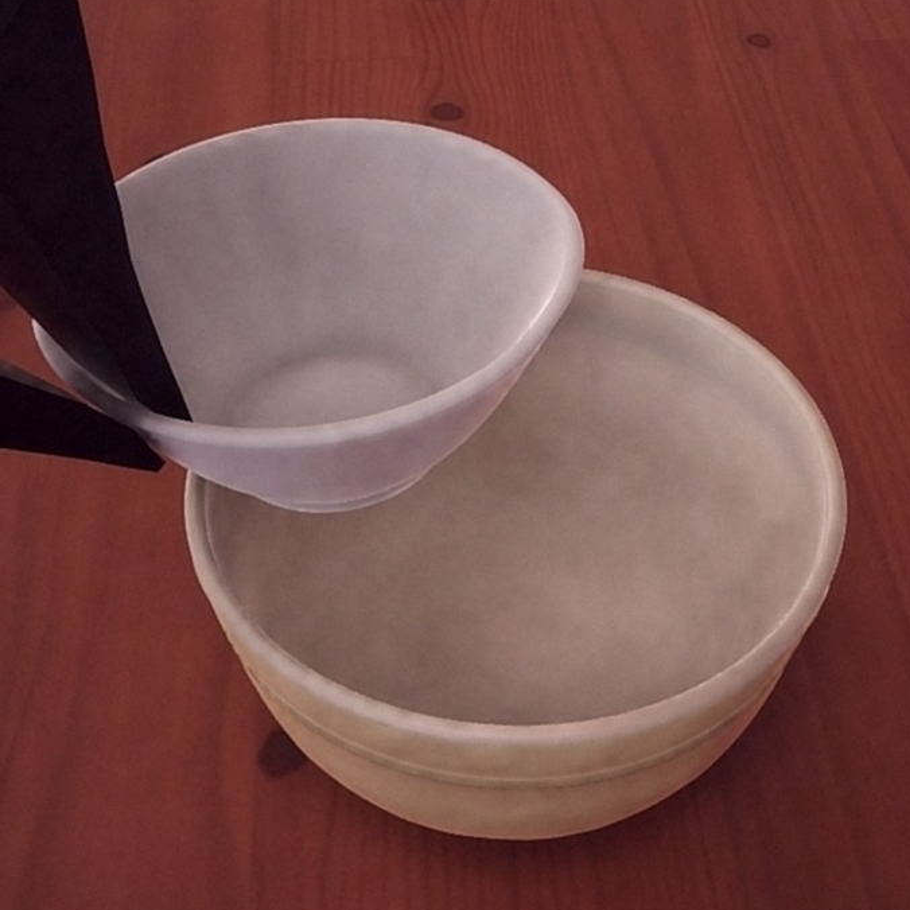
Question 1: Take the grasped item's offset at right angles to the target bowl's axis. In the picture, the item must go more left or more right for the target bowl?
More right
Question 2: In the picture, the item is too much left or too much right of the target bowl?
Too much left
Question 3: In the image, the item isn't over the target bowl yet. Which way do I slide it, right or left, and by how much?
Right, 31.3 mm
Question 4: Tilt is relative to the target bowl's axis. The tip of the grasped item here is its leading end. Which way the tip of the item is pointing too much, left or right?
It points too much to the right.
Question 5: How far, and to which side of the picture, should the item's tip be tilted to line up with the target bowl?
3° to the left
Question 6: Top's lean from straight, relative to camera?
3° away from the camera.
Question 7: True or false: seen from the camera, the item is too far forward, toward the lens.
False
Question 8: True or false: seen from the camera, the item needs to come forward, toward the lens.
True
